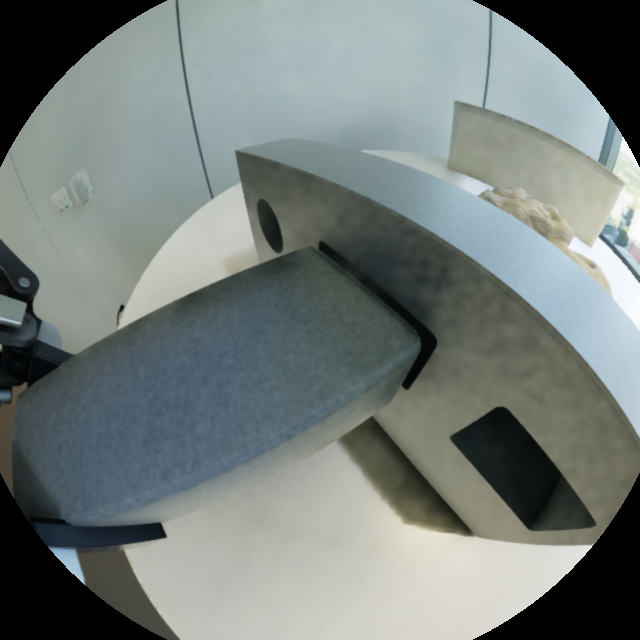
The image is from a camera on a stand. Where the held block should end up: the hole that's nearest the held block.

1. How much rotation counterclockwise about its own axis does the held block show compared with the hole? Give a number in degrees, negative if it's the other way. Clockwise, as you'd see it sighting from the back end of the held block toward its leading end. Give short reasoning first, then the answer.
Across its leading end, its midline runs from (318, 278) to (410, 368)
Matched to the hole, that would run from (318, 277) to (409, 369)
So it's rolled about 2° counterclockwise
=> 2

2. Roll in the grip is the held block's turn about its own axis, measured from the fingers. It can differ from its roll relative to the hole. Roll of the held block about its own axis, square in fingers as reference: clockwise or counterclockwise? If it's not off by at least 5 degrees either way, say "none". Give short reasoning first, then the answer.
Across its leading end, its midline runs from (318, 278) to (410, 368)
Square in the fingers, that would run from (318, 277) to (409, 369)
So it's rolled about 2° counterclockwise
=> none

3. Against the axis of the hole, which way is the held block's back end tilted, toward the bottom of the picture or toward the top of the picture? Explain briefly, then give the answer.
Leading end at (358, 317)
50 mm back along its center line: (206, 394)
If it were straight, that would be at (210, 399)
The difference has a component of 6.2 px toward the top of the picture
At about 3.75 px/mm, that's 6.2 / 3.75 = 1.7 mm
Its back end leans asin(1.7 / 50) = 2° that way, so its leading end points toward the bottom of the picture
=> up

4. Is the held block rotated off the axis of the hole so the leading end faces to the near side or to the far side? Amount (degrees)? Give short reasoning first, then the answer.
If it were straight, the held block would be seen about 62° from end-on
It's seen about 60° from end-on
Its back end leans 62 - 60 = 2° to the near side, so its leading end points to the far side
=> 2 degrees to the far side

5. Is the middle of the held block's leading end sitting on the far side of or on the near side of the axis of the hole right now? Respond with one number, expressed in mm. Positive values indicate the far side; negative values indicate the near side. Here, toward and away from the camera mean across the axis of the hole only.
-0.1
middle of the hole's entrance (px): (364, 314)
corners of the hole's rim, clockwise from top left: (318, 238), (440, 340), (406, 391), (321, 299)
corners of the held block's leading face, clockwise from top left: (318, 244), (427, 336), (397, 391), (319, 306)
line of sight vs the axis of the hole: 61 degrees
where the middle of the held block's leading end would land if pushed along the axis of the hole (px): (364, 313)
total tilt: 3 degrees
